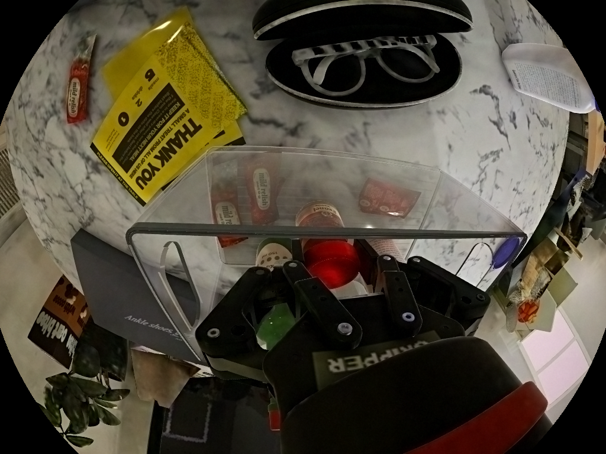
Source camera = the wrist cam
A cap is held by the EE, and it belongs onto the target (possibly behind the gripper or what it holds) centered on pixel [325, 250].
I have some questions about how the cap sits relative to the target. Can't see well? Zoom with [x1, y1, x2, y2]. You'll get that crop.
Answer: [270, 190, 380, 300]
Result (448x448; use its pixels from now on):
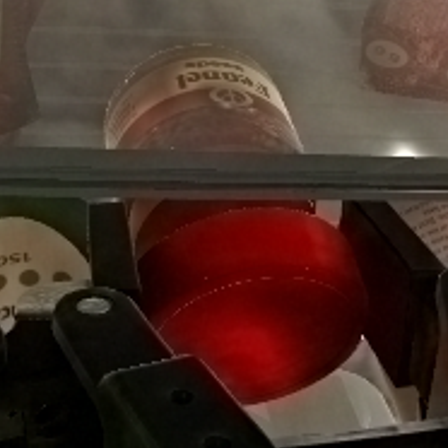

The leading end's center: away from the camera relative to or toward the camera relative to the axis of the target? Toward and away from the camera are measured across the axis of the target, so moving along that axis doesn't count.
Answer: Toward

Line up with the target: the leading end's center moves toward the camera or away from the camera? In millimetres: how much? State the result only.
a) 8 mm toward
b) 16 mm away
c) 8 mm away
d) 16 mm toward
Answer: c

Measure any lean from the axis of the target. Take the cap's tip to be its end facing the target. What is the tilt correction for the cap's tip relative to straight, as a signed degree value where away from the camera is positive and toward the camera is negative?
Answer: +7°

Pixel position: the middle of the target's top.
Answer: (227, 247)

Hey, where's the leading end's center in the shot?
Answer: (239, 289)

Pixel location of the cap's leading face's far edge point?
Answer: (256, 351)

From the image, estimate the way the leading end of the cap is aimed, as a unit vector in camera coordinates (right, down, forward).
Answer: [-0.12, -0.67, 0.73]

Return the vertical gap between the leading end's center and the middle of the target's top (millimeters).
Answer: 20

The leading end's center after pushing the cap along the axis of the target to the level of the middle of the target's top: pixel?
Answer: (220, 219)

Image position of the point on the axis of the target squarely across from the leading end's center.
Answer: (246, 318)

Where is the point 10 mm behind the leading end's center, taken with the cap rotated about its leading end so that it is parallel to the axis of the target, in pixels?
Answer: (249, 328)
